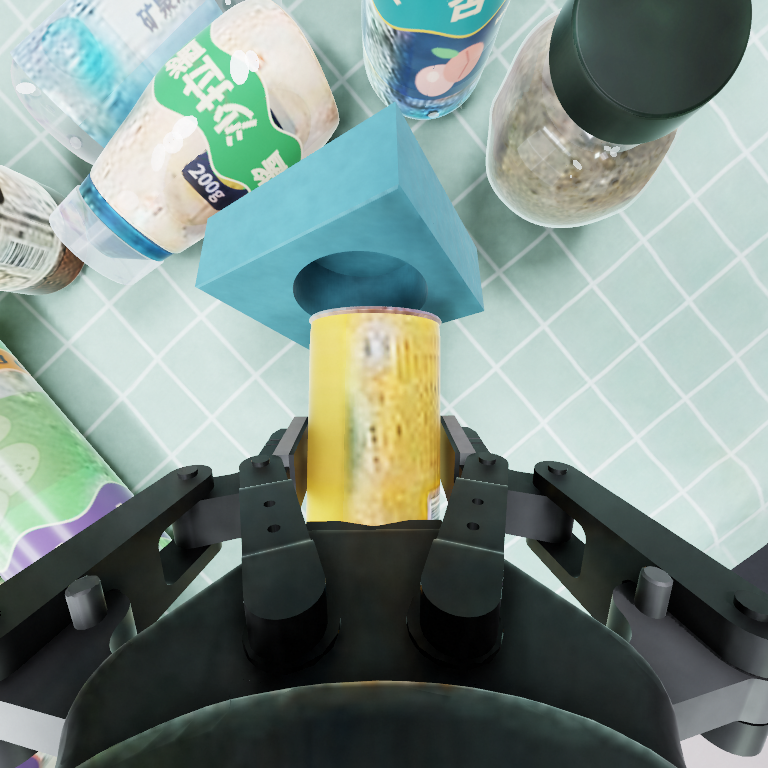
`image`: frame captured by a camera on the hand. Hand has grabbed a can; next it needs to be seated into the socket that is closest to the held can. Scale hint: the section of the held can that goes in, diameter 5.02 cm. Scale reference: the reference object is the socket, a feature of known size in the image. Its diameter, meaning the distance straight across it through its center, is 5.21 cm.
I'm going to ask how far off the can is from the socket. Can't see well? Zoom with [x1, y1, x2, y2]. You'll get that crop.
[240, 200, 660, 620]
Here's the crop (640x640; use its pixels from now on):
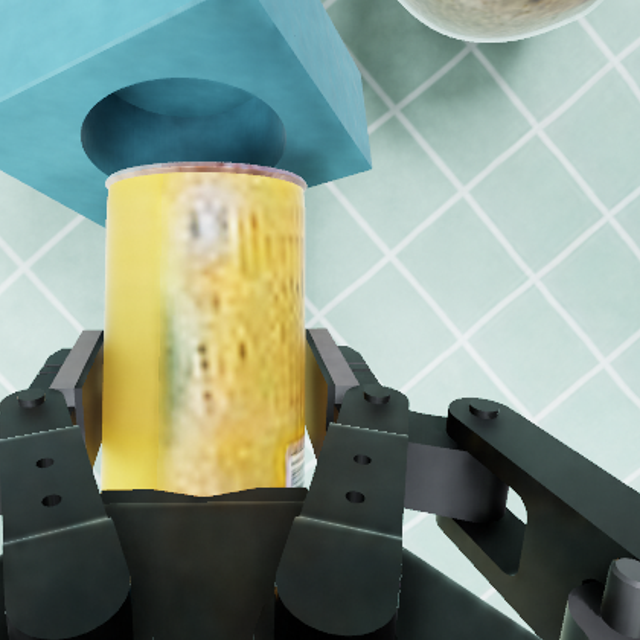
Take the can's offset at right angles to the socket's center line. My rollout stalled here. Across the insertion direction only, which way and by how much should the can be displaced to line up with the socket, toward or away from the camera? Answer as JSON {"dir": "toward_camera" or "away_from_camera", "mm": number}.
{"dir": "toward_camera", "mm": 1}
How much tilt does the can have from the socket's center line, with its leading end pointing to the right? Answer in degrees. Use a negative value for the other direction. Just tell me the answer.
1
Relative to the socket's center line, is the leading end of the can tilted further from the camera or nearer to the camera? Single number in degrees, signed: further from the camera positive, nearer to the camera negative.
-19
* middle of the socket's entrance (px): (184, 146)
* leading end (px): (206, 184)
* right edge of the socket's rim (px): (285, 147)
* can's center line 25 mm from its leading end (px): (205, 282)
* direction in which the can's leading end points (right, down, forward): [0.01, -1.00, 0.03]
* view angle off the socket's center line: 56 deg
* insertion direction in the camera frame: [-0.02, -0.93, 0.36]
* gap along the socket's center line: 10 mm
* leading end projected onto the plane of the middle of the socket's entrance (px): (206, 149)
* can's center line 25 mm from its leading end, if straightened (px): (207, 276)
